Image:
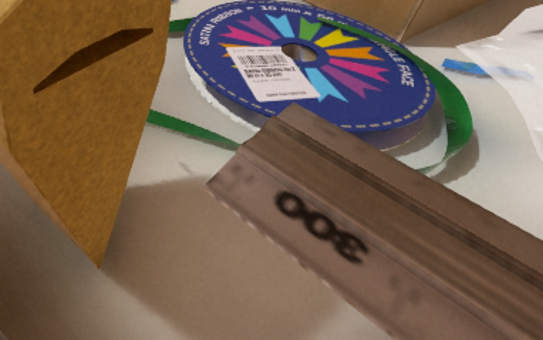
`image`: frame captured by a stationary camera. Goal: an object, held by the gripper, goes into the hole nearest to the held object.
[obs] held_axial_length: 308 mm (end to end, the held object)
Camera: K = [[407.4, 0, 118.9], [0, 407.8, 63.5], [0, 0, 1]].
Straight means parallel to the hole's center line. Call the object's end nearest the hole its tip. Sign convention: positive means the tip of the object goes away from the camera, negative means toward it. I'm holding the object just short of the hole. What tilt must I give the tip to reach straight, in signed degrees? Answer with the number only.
2
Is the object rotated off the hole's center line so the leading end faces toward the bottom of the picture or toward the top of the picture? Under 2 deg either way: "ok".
Up
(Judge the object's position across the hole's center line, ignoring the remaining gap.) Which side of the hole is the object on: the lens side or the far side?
the far side
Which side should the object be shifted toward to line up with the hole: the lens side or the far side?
the lens side
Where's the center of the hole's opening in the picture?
(100, 50)
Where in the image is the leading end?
(254, 136)
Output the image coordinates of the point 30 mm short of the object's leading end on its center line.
(436, 252)
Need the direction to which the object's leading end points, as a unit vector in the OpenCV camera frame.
[-0.70, -0.47, 0.55]
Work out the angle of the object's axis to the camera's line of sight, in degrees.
77 deg
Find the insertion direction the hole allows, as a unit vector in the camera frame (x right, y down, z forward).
[-0.71, -0.42, 0.57]
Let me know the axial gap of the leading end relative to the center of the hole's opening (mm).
31.8 mm
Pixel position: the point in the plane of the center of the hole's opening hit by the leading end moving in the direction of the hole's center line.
(130, 64)
